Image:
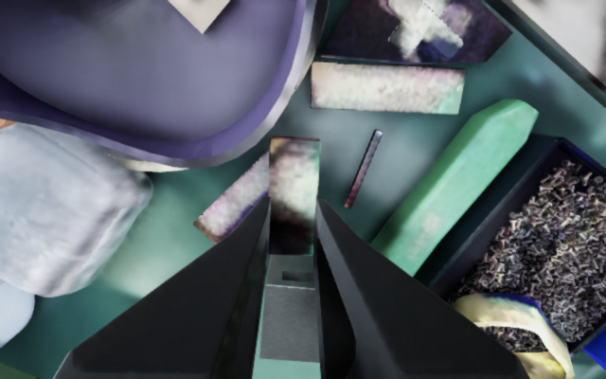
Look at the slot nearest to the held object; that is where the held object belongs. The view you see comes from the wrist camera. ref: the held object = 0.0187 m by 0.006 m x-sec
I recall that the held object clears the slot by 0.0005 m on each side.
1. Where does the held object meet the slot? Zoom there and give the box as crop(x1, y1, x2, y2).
crop(180, 90, 420, 330)
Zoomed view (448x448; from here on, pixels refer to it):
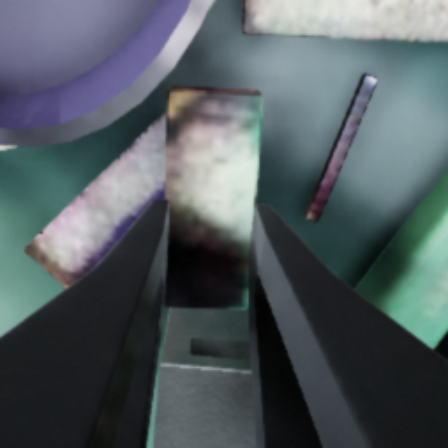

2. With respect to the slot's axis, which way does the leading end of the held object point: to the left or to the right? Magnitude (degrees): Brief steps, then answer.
Leading end at (205, 302)
30 mm back along its center line: (211, 173)
If it were straight, that would be at (220, 174)
The difference has a component of 8.8 px to the left
At about 4.85 px/mm, that's 8.8 / 4.85 = 1.8 mm
Its back end leans asin(1.8 / 30) = 3° that way, so its leading end points to the right
So: 3° right

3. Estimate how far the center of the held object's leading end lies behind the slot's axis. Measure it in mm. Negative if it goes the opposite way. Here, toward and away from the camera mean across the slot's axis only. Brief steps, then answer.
Leading end at (205, 302), slot at (231, 349)
Gap along the axis ≈ 14.6 mm
Pushed straight in, it lands at (199, 358)
Its miss has a component of 13.3 px toward the viewer
Scale that way ≈ 2.55 px/mm
Offset = 13.3 / 2.55 = 5.2 mm
So: -5.2

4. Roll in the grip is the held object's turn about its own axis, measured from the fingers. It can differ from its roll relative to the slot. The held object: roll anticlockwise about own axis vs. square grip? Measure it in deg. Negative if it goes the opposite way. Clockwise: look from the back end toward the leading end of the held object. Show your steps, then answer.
Across its leading end, its midline runs from (163, 301) to (247, 304)
Square in the fingers, that would run from (163, 302) to (247, 303)
So it's rolled about 1° clockwise
So: -1

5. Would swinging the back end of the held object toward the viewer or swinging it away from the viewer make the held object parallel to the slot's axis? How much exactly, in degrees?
0°

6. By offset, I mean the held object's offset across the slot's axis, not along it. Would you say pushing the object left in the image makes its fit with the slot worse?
Yes

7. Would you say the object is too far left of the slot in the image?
Yes

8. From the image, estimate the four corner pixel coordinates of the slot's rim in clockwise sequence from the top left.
(191, 337), (270, 344), (273, 362), (189, 354)

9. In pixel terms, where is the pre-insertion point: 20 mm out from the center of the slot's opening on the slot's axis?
(241, 274)

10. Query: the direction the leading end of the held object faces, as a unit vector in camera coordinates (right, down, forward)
[-0.05, 0.95, 0.30]

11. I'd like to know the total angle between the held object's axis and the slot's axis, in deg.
3
